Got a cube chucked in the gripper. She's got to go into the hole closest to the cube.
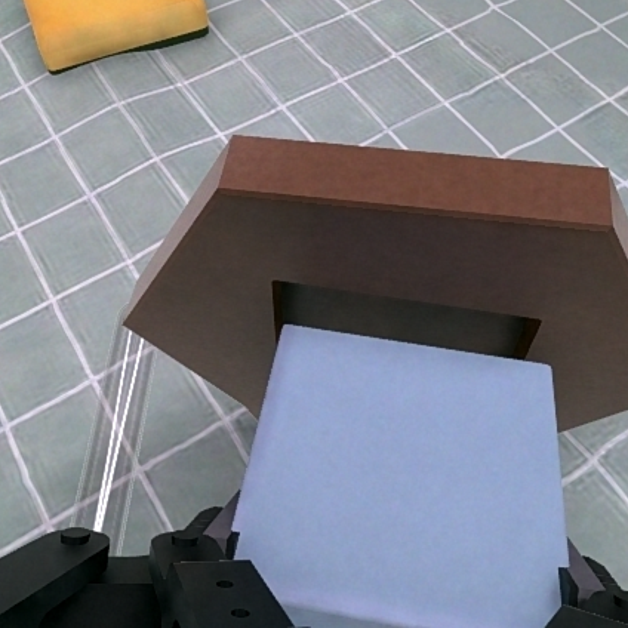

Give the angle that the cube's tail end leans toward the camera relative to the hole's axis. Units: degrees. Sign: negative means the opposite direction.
14
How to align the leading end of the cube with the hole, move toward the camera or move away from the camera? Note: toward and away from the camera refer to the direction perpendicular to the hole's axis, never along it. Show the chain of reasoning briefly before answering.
Leading end at [400, 420], hole at [391, 358]
Gap along the axis ≈ 16.7 mm
Pushed straight in, it lands at [405, 367]
Its miss has a component of 6.7 px away from the camera
Scale that way ≈ 1.5 px/mm
Offset = 6.7 / 1.5 = 4.5 mm
So: Toward
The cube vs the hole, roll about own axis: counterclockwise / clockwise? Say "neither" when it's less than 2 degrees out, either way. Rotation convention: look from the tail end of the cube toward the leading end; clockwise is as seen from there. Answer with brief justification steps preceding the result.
Across its leading end, its midline runs from [277, 405] to [529, 436]
Matched to the hole, that would run from [277, 403] to [528, 437]
So it's rolled about 1° counterclockwise
So: neither
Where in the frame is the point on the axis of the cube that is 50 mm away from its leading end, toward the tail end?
[383, 598]
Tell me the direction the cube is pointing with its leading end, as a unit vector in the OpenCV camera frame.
[0.16, -0.68, 0.72]
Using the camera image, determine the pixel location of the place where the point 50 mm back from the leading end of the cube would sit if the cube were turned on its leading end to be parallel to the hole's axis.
[383, 613]
